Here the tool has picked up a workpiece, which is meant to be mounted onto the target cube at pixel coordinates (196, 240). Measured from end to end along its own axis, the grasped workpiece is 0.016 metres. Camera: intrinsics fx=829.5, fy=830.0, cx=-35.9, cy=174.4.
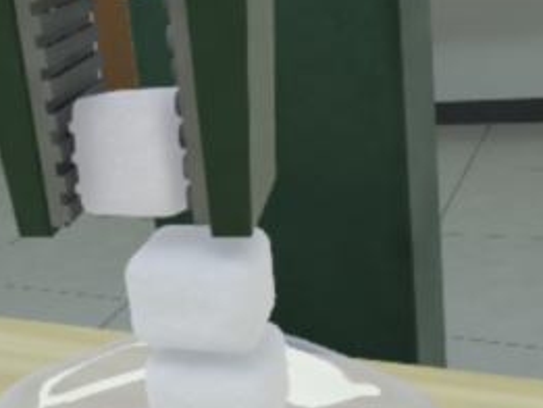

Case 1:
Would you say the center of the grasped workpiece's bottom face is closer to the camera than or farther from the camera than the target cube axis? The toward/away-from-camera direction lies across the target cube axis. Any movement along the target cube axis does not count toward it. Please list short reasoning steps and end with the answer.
Lower end at (144, 209), target cube at (196, 240)
Gap along the axis ≈ 3.4 mm
Pushed straight on, it lands at (147, 232)
Its miss has a component of 12.5 px farther from the camera
Scale that way ≈ 2.52 px/mm
Offset = 12.5 / 2.52 = 5.0 mm
Final answer: farther

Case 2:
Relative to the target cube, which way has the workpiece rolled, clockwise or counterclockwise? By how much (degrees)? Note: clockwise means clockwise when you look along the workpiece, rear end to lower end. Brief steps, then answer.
Across its lower end, its midline runs from (96, 207) to (197, 211)
Matched to the target cube, that would run from (92, 209) to (201, 208)
So it's rolled about 11° clockwise
Final answer: 11 degrees clockwise

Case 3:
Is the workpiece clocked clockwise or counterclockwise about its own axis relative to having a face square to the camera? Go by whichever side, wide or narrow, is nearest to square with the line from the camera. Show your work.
Across its lower end, its midline runs from (96, 207) to (197, 211)
Square to the camera, that would run from (88, 213) to (203, 204)
So it's rolled about 31° clockwise
Final answer: clockwise

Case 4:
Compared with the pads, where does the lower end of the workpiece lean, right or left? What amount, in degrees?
0 degrees

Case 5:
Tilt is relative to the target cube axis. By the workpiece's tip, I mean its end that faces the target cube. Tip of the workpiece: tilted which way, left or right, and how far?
2° to the left

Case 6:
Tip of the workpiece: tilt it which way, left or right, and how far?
2° to the right

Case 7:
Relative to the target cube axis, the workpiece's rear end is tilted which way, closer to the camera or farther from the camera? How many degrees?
6 degrees farther

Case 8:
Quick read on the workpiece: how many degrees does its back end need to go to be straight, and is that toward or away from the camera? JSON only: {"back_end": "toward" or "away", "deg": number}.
{"back_end": "toward", "deg": 6}

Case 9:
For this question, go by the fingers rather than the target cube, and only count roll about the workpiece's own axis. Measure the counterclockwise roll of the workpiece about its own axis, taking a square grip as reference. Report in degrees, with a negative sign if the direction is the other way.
-14
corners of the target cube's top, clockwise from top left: (158, 220), (266, 220), (241, 263), (122, 260)
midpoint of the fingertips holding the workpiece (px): (146, 182)
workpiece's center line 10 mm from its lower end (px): (138, 137)
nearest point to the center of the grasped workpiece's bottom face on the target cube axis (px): (193, 215)
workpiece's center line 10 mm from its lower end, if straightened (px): (135, 139)
